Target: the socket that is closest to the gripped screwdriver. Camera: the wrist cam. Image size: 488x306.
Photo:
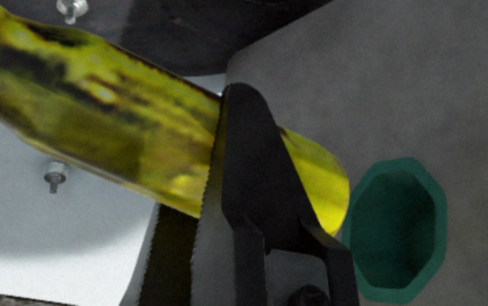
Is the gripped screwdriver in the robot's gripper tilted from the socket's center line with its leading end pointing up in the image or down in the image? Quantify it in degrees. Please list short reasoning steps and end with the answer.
Leading end at (326, 211)
50 mm back along its center line: (106, 108)
If it were straight, that would be at (97, 150)
The difference has a component of 43.7 px up in the image
At about 5.67 px/mm, that's 43.7 / 5.67 = 7.7 mm
Its rear end leans asin(7.7 / 50) = 9° that way, so its leading end points down in the image
Answer: 9 deg down
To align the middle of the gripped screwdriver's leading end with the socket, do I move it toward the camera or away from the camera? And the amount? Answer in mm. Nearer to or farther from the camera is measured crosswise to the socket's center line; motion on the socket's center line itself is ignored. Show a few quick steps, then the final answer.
Leading end at (326, 211), socket at (389, 228)
Gap along the axis ≈ 20.5 mm
Pushed straight in, it lands at (400, 231)
Its miss has a component of 11.5 px toward the camera
Scale that way ≈ 3.33 px/mm
Offset = 11.5 / 3.33 = 3.5 mm
Answer: 3.5 mm away
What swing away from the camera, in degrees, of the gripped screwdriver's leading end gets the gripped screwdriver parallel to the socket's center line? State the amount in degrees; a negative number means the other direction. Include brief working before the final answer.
If it were straight, the gripped screwdriver would be seen about 52° from end-on
It's seen about 59° from end-on
Its rear end leans 59 - 52 = 7° away from the camera, so its leading end points toward the camera
Answer: 7
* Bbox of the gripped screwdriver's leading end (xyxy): [300, 170, 355, 253]
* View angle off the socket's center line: 47 deg
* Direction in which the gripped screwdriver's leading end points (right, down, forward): [0.86, 0.44, 0.26]
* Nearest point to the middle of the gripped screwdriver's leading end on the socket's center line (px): (316, 208)
